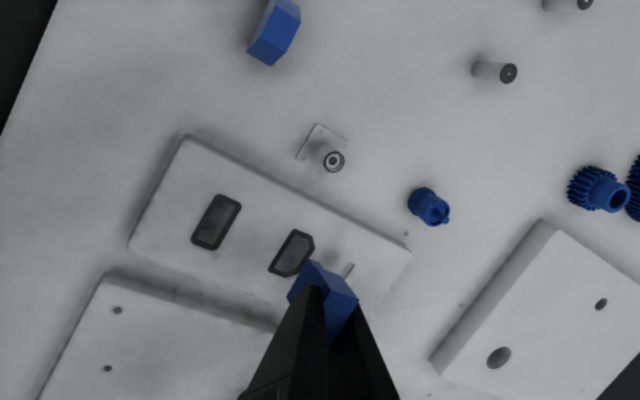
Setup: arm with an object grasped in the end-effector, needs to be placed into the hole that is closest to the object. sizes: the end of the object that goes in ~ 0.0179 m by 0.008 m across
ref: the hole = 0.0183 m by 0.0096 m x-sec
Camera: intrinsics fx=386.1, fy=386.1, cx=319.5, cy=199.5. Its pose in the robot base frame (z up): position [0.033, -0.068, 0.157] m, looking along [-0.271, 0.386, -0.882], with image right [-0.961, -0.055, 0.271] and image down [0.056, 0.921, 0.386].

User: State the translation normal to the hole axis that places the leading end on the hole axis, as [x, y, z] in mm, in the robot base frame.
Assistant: [0.4, 0.0, 0.0]

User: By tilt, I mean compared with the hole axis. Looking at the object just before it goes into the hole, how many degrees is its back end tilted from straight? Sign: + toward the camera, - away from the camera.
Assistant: +2°

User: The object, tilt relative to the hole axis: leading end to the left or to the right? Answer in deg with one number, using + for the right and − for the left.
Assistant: -5

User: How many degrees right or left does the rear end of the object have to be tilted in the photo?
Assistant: 5° left.

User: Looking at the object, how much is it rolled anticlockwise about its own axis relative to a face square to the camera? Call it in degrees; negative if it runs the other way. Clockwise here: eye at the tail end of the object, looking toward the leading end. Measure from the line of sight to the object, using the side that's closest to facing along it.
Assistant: 33

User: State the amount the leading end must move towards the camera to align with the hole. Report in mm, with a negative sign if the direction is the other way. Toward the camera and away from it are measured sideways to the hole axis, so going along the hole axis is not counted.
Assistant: 0.2

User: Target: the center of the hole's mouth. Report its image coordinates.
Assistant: [293, 255]

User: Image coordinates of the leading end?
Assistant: [305, 280]

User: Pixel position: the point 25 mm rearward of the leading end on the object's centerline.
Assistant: [327, 318]

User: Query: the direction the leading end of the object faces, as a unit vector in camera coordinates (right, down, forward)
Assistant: [-0.33, -0.32, 0.89]

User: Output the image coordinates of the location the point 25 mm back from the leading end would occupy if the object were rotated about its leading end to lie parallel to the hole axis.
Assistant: [322, 322]

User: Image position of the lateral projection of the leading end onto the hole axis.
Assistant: [304, 280]

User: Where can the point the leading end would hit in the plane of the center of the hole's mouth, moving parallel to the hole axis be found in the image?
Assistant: [294, 255]
